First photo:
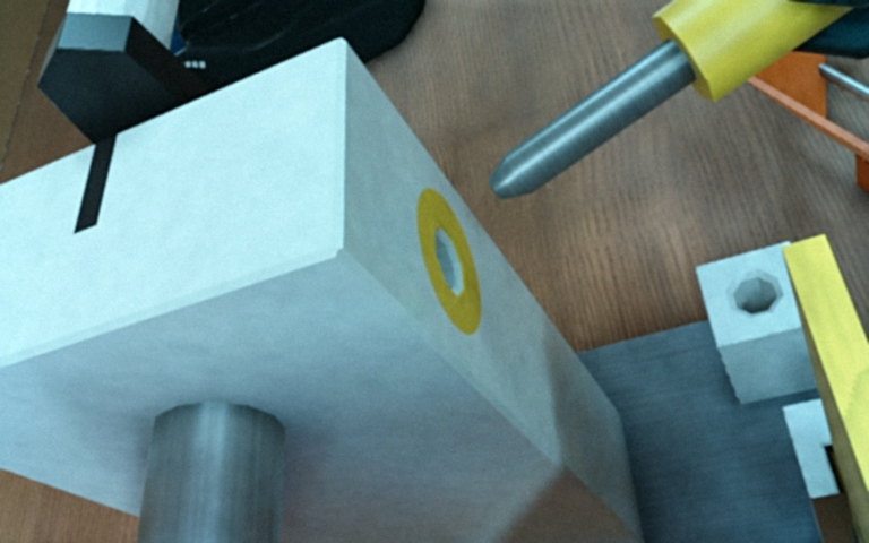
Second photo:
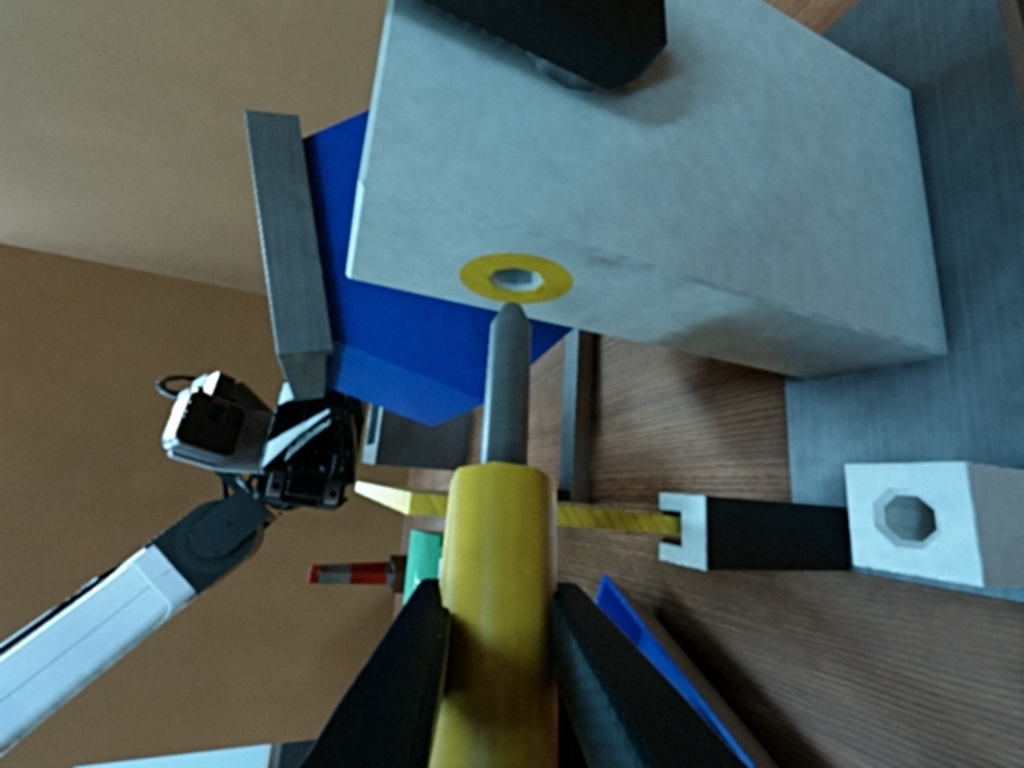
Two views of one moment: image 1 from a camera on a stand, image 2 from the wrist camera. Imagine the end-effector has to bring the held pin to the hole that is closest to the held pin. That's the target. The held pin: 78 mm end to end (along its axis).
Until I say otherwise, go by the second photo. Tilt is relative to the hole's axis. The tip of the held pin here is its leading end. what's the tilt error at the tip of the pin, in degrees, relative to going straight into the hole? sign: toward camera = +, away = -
-18°
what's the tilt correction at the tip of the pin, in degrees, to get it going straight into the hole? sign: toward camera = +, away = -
+18°
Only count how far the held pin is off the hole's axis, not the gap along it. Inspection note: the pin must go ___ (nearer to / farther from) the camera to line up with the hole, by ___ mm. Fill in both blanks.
Farther from, 9 mm
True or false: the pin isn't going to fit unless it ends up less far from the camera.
False
